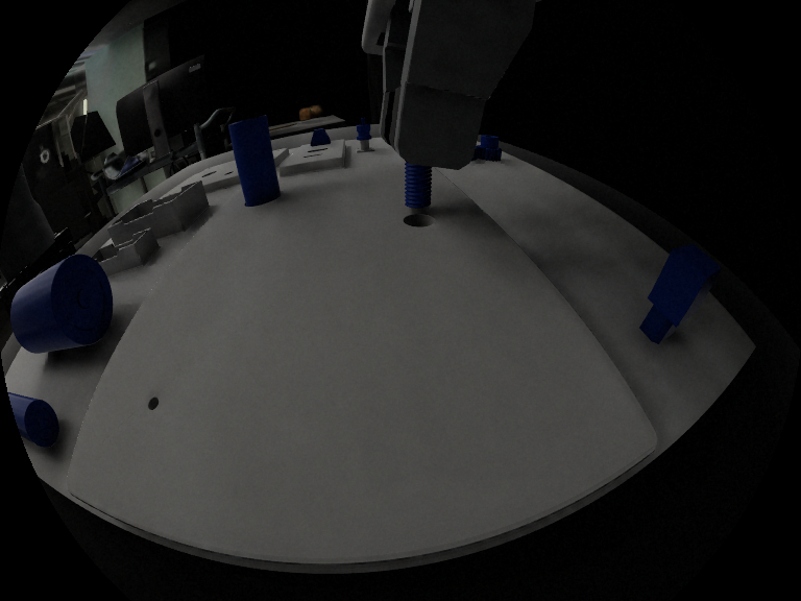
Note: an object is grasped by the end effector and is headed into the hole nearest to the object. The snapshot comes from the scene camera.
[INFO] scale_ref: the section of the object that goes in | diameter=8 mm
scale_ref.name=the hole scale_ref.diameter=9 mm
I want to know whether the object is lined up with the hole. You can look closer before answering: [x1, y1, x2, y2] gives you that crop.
[360, 150, 470, 260]
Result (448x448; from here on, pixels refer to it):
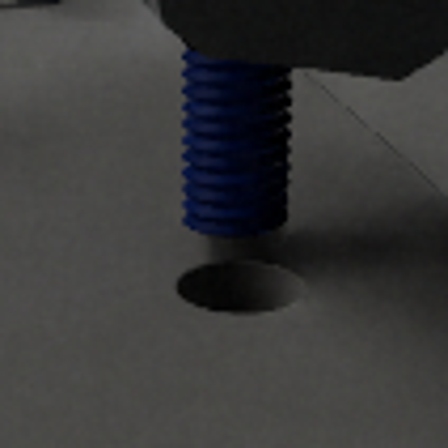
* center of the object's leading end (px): (235, 220)
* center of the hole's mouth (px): (240, 284)
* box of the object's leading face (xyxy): [182, 202, 288, 238]
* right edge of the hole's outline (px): (304, 286)
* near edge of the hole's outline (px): (240, 312)
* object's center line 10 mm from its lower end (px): (237, 94)
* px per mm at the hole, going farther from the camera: 5.7
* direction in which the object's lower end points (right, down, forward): [0.01, 0.77, 0.64]
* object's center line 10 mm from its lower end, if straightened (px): (235, 94)
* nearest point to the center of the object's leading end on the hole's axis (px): (241, 257)
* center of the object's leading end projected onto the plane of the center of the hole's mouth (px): (235, 245)
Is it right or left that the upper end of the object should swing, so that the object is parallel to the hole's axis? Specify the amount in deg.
1° left
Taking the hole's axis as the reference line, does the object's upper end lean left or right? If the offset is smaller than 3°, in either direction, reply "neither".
neither
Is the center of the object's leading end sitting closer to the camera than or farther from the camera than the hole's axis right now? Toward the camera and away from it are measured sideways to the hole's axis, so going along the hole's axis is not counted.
farther
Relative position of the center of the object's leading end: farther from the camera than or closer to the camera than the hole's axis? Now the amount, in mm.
7.4 mm farther
